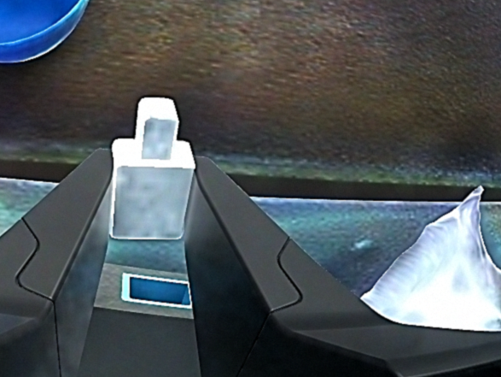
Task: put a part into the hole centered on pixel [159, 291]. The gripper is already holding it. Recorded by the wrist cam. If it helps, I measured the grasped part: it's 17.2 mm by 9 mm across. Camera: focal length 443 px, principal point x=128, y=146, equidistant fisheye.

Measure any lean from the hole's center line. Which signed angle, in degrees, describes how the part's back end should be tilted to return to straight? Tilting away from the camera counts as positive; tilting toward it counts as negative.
+11.0°
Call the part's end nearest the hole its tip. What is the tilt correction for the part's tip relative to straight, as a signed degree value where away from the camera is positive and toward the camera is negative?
-11.0°
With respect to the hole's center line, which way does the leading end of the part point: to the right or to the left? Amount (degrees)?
3.3 degrees right
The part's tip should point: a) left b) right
a
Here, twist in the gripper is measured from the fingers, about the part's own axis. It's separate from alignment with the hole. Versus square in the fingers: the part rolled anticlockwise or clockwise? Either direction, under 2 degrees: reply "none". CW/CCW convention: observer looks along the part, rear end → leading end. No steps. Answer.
anticlockwise
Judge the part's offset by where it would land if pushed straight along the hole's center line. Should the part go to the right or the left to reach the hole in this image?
The right
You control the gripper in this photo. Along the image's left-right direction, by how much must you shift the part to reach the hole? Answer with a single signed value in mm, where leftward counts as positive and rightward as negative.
-8.0 mm
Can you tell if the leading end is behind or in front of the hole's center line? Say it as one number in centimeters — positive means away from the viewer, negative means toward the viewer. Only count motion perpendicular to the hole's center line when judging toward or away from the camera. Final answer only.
-1.33
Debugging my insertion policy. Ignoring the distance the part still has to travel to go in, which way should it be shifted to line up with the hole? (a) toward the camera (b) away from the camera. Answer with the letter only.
b
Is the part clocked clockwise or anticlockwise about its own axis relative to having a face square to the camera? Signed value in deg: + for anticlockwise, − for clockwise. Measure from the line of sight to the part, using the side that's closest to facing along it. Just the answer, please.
9.0
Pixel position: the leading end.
x=144, y=227
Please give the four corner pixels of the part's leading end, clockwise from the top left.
x=108, y=213, x=177, y=215, x=182, y=240, x=108, y=239
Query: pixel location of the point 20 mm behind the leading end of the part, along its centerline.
x=153, y=158
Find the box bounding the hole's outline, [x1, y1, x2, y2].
[129, 276, 190, 305]
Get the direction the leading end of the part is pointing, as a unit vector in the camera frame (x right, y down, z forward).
[-0.07, 0.84, 0.54]
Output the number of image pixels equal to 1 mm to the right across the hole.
3.4
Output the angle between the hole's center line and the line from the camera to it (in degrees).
50.0
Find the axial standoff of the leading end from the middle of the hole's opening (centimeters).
2.93
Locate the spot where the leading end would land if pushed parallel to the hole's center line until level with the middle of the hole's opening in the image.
x=124, y=313
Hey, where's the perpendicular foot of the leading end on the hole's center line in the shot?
x=182, y=208
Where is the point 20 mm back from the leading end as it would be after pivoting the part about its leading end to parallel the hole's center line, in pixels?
x=161, y=150
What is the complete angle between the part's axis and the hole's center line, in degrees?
11.5
